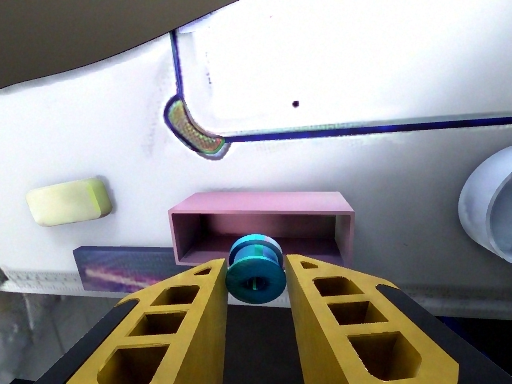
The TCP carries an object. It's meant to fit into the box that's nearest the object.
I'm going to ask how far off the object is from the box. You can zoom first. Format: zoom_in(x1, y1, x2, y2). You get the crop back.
zoom_in(100, 74, 410, 384)
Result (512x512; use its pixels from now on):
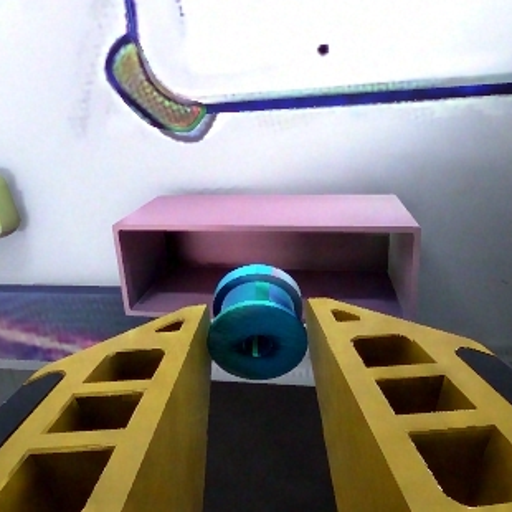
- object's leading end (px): [257, 301]
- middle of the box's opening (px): [258, 275]
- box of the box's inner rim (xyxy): [117, 229, 414, 324]
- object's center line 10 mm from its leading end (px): [257, 328]
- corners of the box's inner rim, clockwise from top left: [117, 229], [414, 232], [408, 324], [129, 311]
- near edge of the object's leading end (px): [269, 266]
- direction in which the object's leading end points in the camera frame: [0.01, -0.40, 0.91]
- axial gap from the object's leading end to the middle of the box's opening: 14.9 mm
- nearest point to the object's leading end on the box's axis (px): [250, 300]
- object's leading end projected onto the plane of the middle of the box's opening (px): [265, 275]

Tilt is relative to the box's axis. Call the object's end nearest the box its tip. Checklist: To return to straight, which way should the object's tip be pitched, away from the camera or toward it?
The tip should be pitched 6° away from the camera.

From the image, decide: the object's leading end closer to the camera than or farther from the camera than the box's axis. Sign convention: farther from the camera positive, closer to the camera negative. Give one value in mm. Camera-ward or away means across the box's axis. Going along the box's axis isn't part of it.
-0.6

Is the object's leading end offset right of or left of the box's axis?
right

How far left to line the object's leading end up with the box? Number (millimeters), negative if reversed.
2.0
